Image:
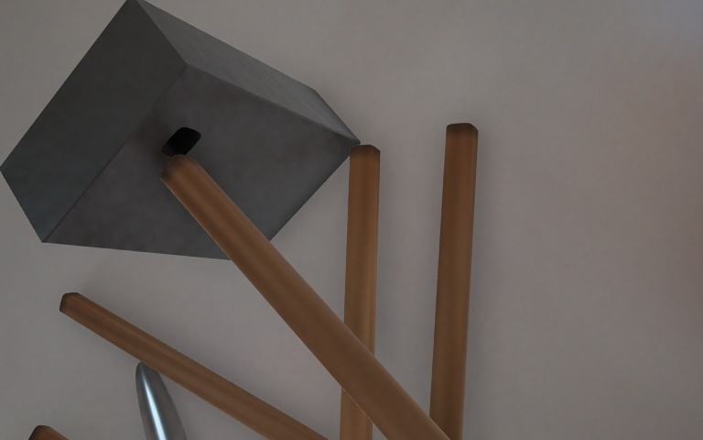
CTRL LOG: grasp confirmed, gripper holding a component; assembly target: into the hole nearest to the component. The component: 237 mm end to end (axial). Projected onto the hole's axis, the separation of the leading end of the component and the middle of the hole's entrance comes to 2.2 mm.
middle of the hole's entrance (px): (181, 142)
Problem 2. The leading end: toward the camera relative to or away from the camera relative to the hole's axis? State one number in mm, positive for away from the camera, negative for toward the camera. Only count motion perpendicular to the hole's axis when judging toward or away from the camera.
3.1
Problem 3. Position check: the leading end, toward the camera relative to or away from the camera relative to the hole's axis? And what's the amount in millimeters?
3.1 mm away
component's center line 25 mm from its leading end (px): (241, 240)
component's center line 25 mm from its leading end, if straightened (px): (233, 247)
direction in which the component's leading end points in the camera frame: [-0.65, -0.66, 0.38]
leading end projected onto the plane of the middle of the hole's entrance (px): (170, 160)
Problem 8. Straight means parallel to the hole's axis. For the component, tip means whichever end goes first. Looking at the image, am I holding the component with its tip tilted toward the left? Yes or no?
Yes
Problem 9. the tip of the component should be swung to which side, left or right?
right
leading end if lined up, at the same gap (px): (186, 149)
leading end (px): (175, 166)
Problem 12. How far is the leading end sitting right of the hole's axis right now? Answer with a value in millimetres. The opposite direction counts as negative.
-4.2
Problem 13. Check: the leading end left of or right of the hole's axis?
left
